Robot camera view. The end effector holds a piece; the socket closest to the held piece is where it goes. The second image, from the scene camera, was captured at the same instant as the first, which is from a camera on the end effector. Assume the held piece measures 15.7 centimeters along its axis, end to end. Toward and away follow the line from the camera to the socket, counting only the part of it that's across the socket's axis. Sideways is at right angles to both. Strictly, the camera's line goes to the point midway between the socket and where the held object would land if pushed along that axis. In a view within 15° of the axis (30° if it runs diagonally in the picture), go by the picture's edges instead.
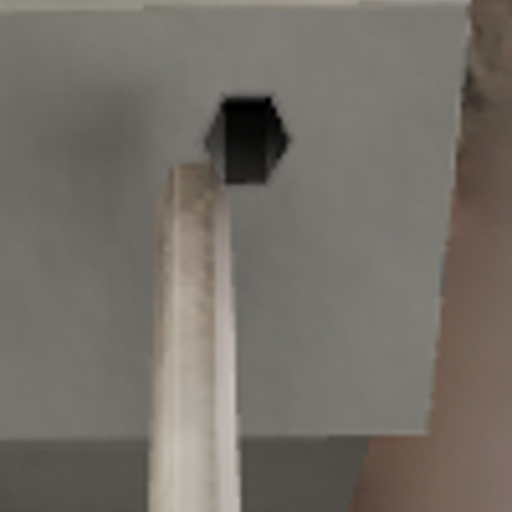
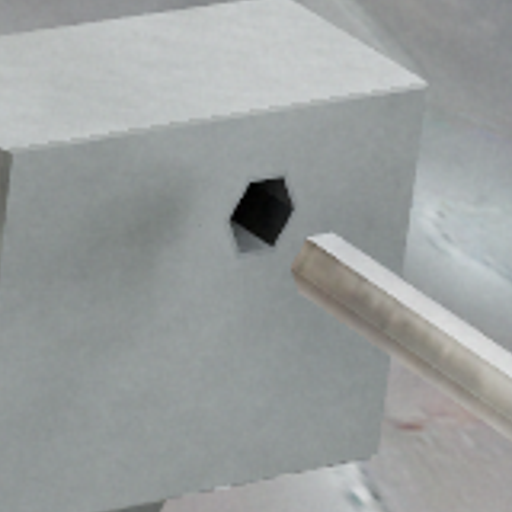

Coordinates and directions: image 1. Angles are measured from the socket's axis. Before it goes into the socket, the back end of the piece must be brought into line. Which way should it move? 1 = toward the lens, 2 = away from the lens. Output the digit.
1

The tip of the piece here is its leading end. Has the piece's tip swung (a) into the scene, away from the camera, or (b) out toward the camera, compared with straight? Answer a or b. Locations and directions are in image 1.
b

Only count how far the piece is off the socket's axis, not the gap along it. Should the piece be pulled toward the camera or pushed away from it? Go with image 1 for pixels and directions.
pushed

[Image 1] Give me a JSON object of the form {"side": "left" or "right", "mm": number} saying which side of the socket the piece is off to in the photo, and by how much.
{"side": "left", "mm": 4.2}

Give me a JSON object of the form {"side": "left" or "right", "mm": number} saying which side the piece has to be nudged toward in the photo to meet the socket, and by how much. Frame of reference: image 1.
{"side": "right", "mm": 4.2}

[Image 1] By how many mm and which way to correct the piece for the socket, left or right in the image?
4.2 mm right
